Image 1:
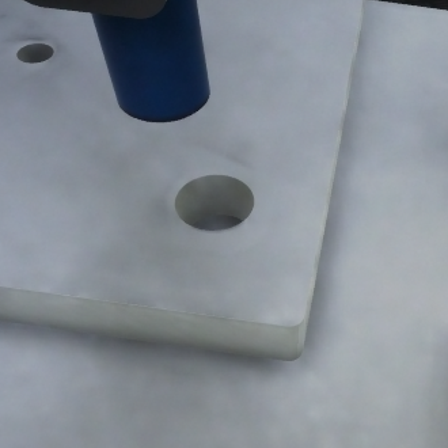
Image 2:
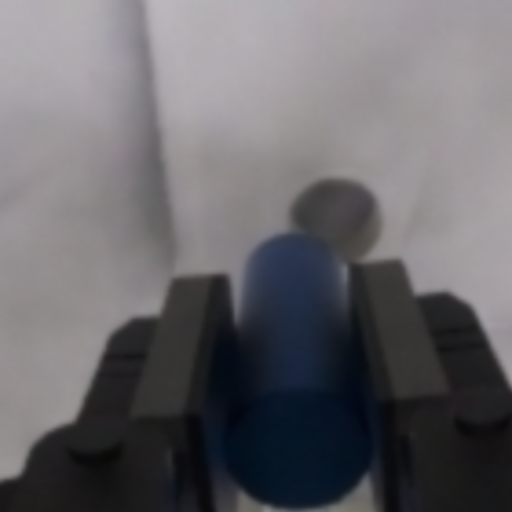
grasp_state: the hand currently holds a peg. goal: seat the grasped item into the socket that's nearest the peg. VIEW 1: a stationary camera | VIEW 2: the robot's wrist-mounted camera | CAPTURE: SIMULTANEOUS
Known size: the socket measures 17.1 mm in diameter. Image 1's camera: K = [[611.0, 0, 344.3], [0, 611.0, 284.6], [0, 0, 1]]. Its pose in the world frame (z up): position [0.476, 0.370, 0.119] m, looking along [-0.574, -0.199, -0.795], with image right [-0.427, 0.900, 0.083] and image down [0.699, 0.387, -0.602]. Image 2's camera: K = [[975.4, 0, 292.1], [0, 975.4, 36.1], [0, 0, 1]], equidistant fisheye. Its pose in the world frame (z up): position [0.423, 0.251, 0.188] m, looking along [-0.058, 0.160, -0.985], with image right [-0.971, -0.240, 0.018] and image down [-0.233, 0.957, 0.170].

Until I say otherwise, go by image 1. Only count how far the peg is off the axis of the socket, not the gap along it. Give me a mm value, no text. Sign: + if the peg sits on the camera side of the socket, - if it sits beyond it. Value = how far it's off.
6.1
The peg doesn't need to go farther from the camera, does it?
Yes, it does.
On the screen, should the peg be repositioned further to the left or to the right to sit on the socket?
It should be repositioned further to the right.
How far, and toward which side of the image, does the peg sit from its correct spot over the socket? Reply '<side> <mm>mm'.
left 6.5mm
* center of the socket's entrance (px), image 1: (214, 201)
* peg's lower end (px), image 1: (164, 95)
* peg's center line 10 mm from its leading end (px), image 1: (152, 42)
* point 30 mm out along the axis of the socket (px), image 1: (200, 85)
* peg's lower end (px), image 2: (293, 280)
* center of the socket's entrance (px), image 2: (335, 223)
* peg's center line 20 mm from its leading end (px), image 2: (295, 337)
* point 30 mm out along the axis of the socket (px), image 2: (347, 291)
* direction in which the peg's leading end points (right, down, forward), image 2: [-0.01, -0.14, 0.99]
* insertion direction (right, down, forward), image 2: [-0.02, -0.17, 0.99]
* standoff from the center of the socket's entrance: 32.7 mm
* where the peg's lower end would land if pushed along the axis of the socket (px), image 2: (290, 207)
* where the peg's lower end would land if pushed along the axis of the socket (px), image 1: (187, 224)
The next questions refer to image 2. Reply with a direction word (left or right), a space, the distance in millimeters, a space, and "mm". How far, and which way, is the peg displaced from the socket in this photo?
left 7.9 mm
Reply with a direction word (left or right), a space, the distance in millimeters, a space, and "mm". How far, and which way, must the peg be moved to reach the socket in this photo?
right 7.9 mm
